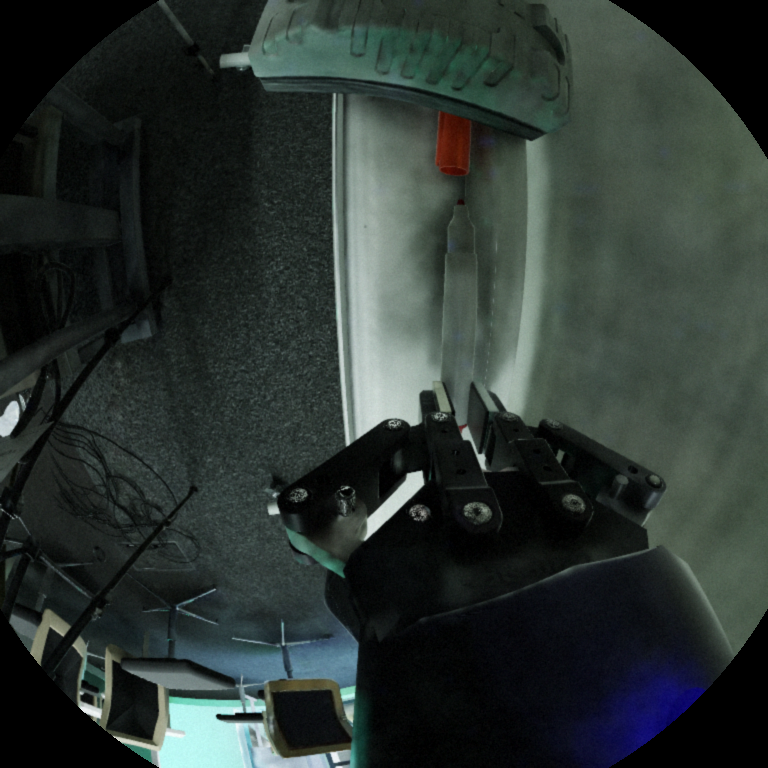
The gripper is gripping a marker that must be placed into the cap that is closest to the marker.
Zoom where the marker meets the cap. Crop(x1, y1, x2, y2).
crop(390, 140, 510, 260)
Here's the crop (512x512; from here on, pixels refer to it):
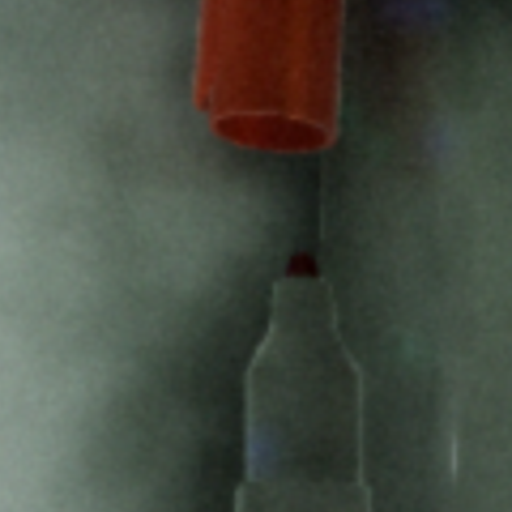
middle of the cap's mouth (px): (272, 132)
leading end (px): (302, 254)
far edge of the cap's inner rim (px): (271, 149)
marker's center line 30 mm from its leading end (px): (304, 489)
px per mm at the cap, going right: 8.2
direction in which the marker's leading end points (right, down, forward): [0.01, -0.97, -0.26]
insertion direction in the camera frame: [0.09, -0.92, -0.37]
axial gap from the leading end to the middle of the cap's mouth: 16.5 mm
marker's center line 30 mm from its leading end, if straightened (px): (278, 489)
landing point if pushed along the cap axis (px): (312, 132)
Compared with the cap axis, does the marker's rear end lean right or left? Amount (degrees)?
right, 6°
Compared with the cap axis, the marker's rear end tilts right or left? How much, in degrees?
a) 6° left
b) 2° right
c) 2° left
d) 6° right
d
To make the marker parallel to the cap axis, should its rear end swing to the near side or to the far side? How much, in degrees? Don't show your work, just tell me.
far side, 6°
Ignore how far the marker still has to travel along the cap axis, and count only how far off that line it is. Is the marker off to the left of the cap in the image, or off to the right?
It's off to the right.
